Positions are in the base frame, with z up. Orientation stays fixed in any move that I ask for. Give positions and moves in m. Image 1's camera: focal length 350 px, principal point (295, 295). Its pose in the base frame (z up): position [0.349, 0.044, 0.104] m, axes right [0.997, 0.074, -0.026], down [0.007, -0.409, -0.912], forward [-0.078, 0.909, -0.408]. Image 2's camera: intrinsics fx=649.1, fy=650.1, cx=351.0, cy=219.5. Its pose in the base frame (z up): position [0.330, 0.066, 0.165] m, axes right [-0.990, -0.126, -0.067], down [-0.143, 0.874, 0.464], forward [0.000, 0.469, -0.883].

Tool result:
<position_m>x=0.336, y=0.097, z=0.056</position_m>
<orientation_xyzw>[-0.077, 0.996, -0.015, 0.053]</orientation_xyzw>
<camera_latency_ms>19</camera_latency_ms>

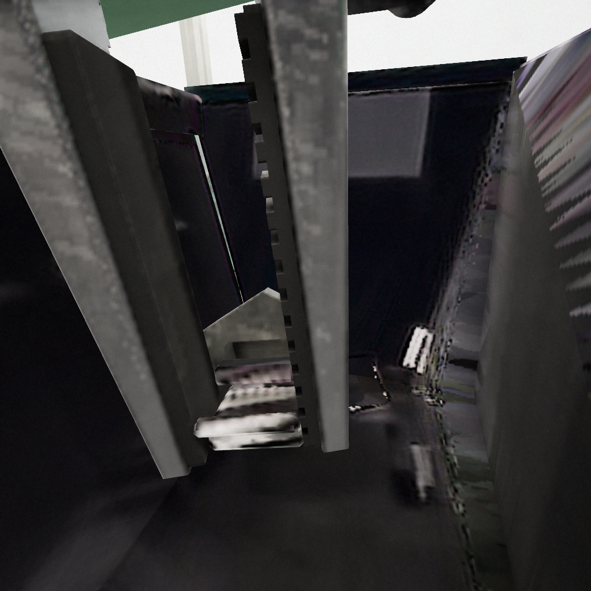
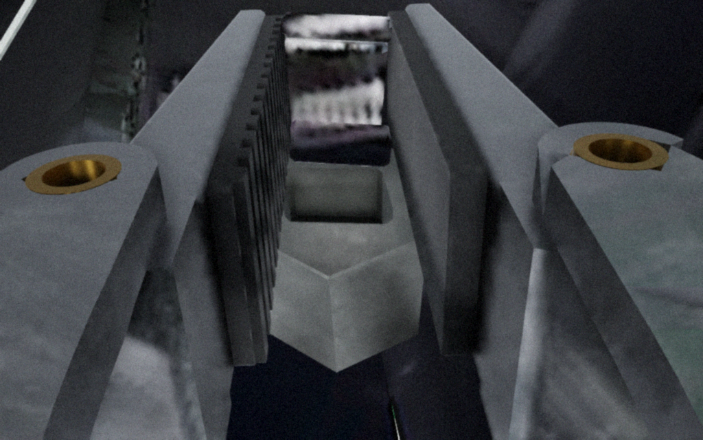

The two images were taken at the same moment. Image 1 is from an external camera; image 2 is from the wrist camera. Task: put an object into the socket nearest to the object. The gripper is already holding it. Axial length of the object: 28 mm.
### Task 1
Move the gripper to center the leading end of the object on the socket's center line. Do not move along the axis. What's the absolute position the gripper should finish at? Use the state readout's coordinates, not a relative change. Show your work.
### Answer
Now at x=0.336, y=0.097, z=0.056
Move by x=0.001, y=0.000, z=0.000
x: 0.336 + 0.001 = 0.337
y: 0.097 + 0.000 = 0.097
z: 0.056 + 0.000 = 0.056
Final answer: x=0.337, y=0.097, z=0.056
